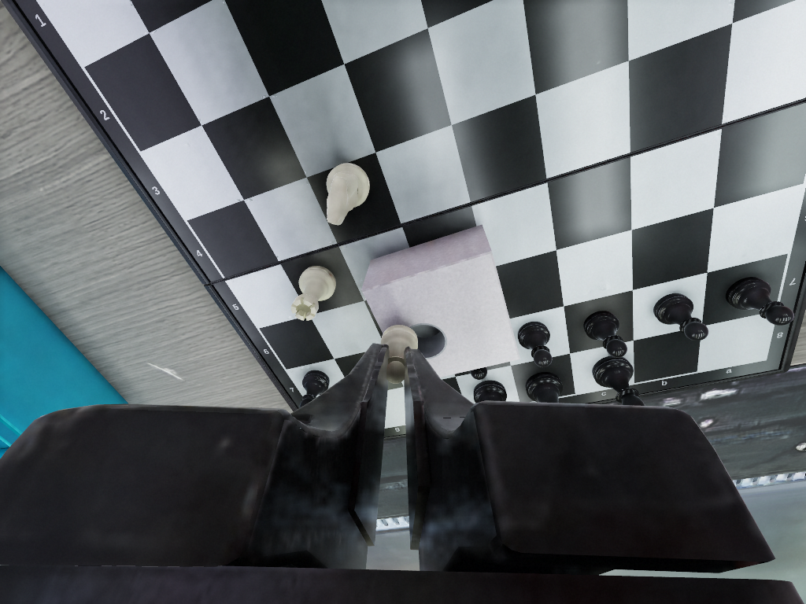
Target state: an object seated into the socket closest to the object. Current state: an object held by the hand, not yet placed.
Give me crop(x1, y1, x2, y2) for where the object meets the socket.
crop(320, 280, 470, 430)
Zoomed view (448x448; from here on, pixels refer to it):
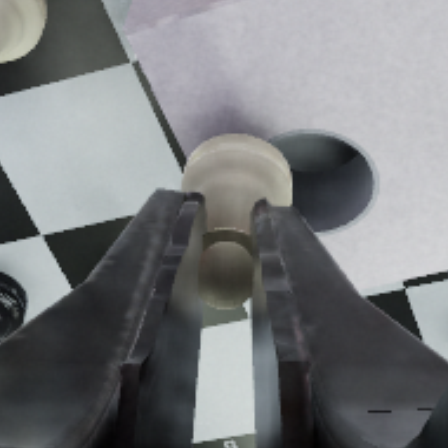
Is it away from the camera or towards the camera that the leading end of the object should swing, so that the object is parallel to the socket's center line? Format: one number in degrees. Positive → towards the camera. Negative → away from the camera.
-1
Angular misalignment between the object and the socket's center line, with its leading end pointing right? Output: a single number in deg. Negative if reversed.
1
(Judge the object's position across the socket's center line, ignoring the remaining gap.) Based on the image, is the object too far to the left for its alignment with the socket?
Yes
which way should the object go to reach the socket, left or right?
right
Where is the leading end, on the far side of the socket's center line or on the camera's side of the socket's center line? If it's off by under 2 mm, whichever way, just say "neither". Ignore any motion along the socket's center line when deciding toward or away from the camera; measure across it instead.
camera's side
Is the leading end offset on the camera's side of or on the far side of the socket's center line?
camera's side
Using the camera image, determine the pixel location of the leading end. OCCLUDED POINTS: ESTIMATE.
[238, 174]
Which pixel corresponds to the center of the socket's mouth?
[310, 184]
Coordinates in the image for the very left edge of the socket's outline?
[247, 180]
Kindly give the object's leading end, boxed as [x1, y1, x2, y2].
[184, 131, 292, 215]
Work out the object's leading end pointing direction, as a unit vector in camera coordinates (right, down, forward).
[0.07, -0.55, 0.83]
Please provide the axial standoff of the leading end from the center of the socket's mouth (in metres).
0.003 m
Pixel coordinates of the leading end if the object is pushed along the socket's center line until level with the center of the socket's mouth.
[239, 162]
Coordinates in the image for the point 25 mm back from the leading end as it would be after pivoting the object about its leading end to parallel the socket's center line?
[224, 297]
